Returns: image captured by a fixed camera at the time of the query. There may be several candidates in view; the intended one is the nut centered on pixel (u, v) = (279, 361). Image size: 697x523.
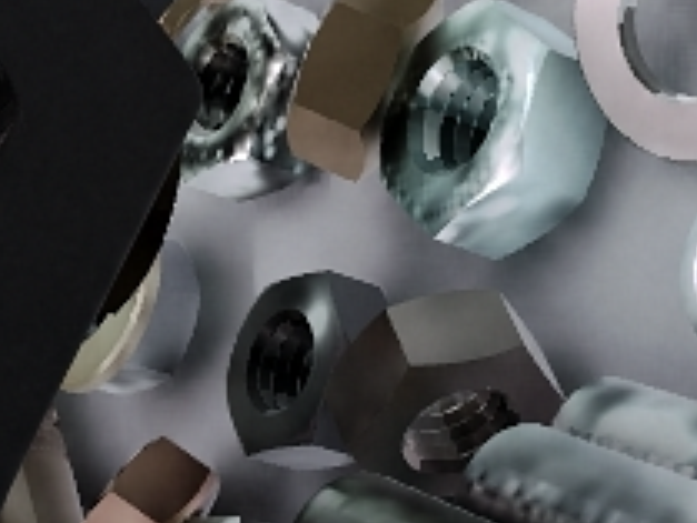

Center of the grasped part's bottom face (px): [128, 197]
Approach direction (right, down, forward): [0.73, 0.28, 0.62]
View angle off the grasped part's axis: 64.9 degrees

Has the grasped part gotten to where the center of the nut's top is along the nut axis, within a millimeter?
No
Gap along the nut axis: 15.9 mm
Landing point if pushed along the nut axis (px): [314, 259]

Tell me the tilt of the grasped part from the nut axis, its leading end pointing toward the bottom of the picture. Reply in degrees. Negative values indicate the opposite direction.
-4.1

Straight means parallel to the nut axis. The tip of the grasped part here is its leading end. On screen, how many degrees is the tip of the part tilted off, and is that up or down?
4.1°, up

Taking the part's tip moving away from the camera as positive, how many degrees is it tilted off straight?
-5.7°

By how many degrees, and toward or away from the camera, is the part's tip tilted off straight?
5.7 degrees, toward the camera.

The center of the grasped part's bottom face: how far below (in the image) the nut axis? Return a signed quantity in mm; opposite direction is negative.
-7.6
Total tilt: 7.0 degrees
